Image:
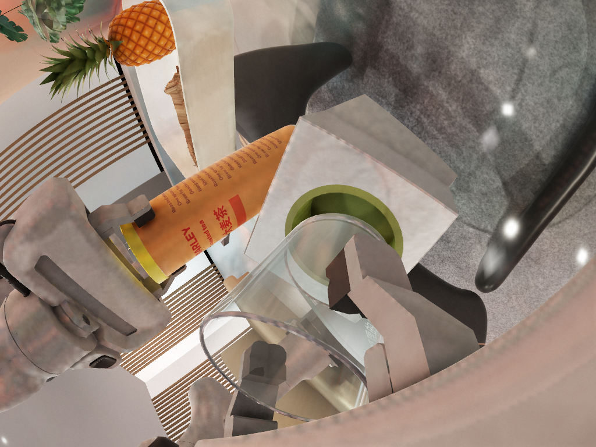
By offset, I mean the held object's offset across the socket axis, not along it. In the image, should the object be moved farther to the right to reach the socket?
No
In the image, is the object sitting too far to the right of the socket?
Yes
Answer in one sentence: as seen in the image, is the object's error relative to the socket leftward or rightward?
Its error is rightward.
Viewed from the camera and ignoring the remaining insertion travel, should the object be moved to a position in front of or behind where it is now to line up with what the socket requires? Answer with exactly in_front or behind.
behind
